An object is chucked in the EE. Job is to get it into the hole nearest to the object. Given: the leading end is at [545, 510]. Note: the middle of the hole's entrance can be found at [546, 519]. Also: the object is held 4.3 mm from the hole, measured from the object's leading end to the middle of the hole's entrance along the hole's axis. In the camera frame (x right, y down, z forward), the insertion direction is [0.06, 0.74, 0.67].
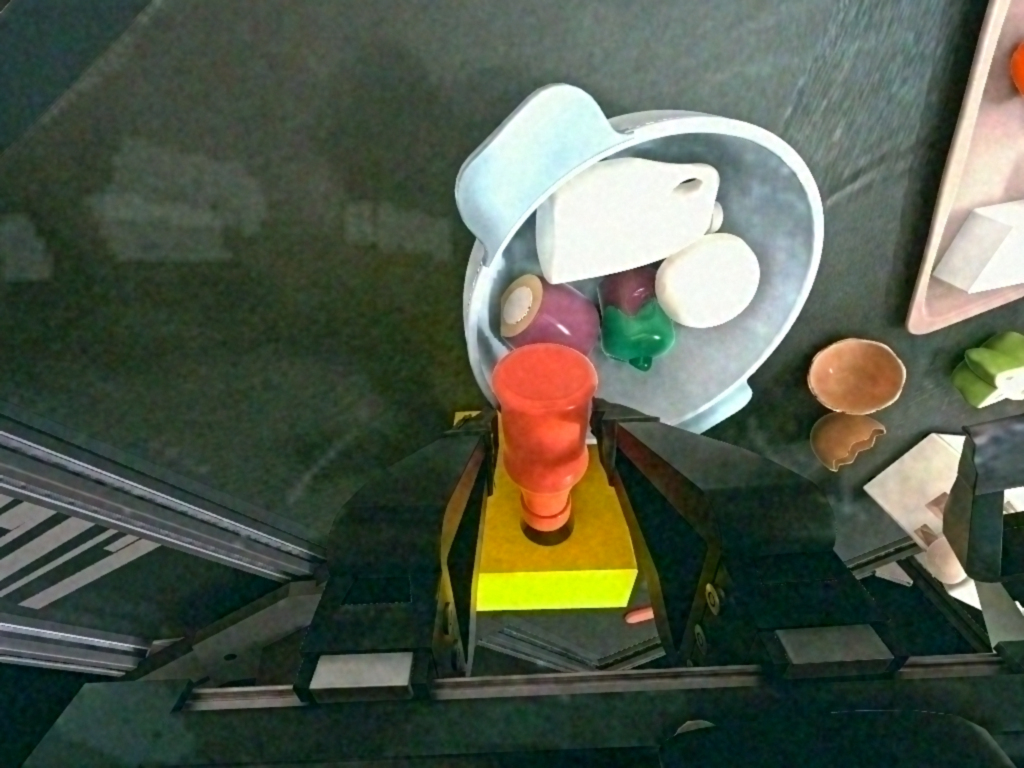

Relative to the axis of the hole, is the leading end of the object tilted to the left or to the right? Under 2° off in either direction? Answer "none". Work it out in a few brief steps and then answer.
Leading end at [545, 510]
50 mm back along its center line: [544, 428]
If it were straight, that would be at [545, 430]
The difference has a component of 0.8 px to the left
At about 2.97 px/mm, that's 0.8 / 2.97 = 0.3 mm
Its rear end leans asin(0.3 / 50) = 0° that way
Answer: none
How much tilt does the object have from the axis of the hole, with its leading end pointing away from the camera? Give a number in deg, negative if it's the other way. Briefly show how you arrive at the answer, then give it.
Leading end at [545, 510]
50 mm back along its center line: [544, 428]
If it were straight, that would be at [545, 430]
The difference has a component of 2.4 px further from the camera
At about 2.23 px/mm, that's 2.4 / 2.23 = 1.1 mm
Its rear end leans asin(1.1 / 50) = 1° that way, so its leading end points nearer to the camera
Answer: -1
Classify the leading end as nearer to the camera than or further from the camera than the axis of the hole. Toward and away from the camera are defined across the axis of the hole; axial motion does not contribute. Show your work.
Leading end at [545, 510], hole at [546, 519]
Gap along the axis ≈ 4.3 mm
Pushed straight in, it lands at [545, 515]
Its miss has a component of 4.0 px further from the camera
Scale that way ≈ 2.15 px/mm
Offset = 4.0 / 2.15 = 1.9 mm
Answer: Further
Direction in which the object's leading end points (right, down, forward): [0.06, 0.75, 0.66]
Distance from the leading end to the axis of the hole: 2.0 mm
